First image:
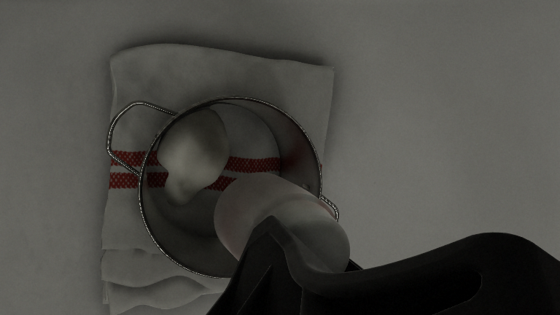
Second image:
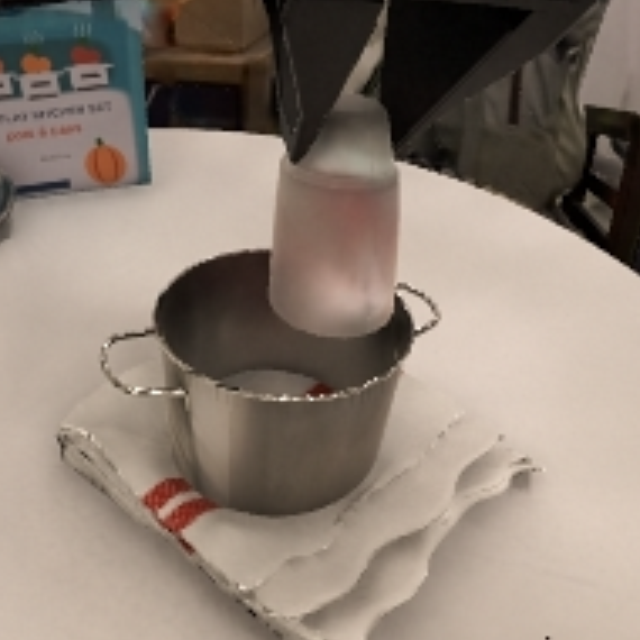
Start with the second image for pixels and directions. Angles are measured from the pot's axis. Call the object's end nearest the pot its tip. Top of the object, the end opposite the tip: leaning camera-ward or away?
Camera-ward
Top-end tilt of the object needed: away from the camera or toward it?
The top end needs tilting 2° away from the camera.
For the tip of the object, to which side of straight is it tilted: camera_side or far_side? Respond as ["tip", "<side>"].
["tip", "far_side"]
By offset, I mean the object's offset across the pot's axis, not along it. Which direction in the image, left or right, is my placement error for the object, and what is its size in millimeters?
Right, 16.4 mm
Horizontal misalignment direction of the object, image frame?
right
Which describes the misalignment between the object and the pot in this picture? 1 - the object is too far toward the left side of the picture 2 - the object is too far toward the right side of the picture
2
